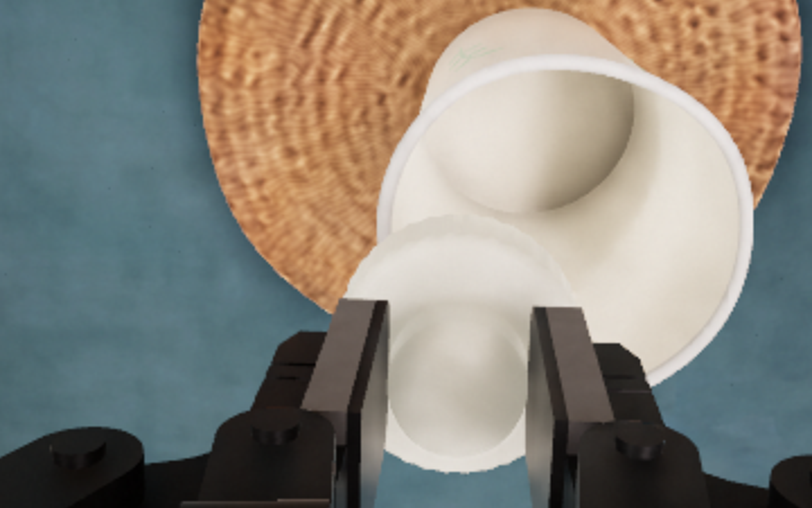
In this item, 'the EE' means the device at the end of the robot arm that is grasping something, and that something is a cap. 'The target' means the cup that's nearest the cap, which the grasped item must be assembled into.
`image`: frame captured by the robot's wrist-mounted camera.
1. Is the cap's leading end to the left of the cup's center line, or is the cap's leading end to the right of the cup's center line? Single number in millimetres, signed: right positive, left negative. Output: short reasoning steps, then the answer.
Leading end at (459, 330), cup at (564, 243)
Gap along the axis ≈ 34.7 mm
Pushed straight in, it lands at (450, 242)
Its miss has a component of 111.6 px left
Scale that way ≈ 5.27 px/mm
Offset = 111.6 / 5.27 = 21.2 mm
=> -21.2
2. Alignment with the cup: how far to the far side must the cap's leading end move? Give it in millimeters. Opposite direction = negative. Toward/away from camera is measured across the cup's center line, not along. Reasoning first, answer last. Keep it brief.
Leading end at (459, 330), cup at (564, 243)
Gap along the axis ≈ 34.7 mm
Pushed straight in, it lands at (450, 242)
Its miss has a component of 24.0 px to the near side
Scale that way ≈ 4.79 px/mm
Offset = 24.0 / 4.79 = 5.0 mm
=> 5.0
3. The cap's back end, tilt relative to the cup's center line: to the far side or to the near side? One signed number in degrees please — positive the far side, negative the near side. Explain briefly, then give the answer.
If it were straight, the cap would be seen about 29° from end-on
It's seen about 17° from end-on
Its back end leans 29 - 17 = 12° to the near side, so its leading end points to the far side
=> -12
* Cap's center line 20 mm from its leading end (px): (457, 372)
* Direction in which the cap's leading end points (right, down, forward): [0.01, -0.18, 0.98]
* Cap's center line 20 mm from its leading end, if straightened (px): (465, 397)
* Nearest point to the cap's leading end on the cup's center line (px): (593, 331)
